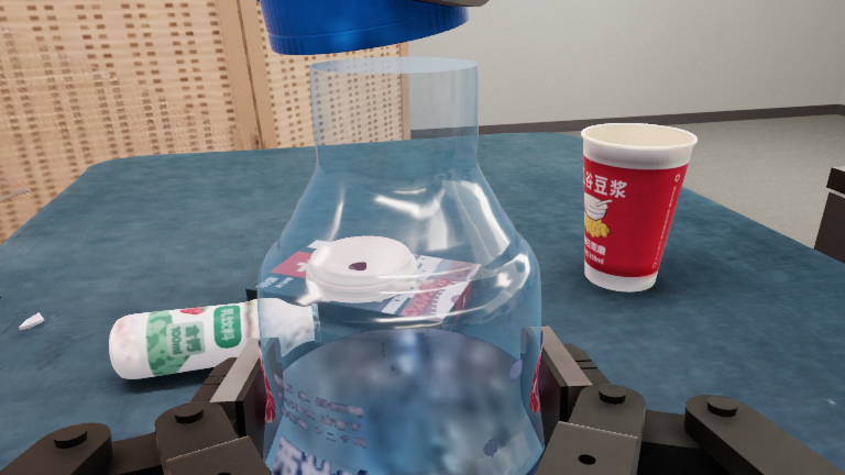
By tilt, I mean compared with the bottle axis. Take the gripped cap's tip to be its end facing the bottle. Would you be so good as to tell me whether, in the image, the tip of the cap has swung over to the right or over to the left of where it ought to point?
It has swung 7° over to the right.
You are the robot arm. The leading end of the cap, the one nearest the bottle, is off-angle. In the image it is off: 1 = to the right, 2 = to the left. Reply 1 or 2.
1
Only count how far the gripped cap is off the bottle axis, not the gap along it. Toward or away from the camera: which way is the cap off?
Away from the camera
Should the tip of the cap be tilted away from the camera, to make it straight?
No
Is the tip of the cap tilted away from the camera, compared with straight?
Yes
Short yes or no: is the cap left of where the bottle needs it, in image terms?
Yes
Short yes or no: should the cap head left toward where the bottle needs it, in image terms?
No
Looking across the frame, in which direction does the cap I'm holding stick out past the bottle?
To the left.
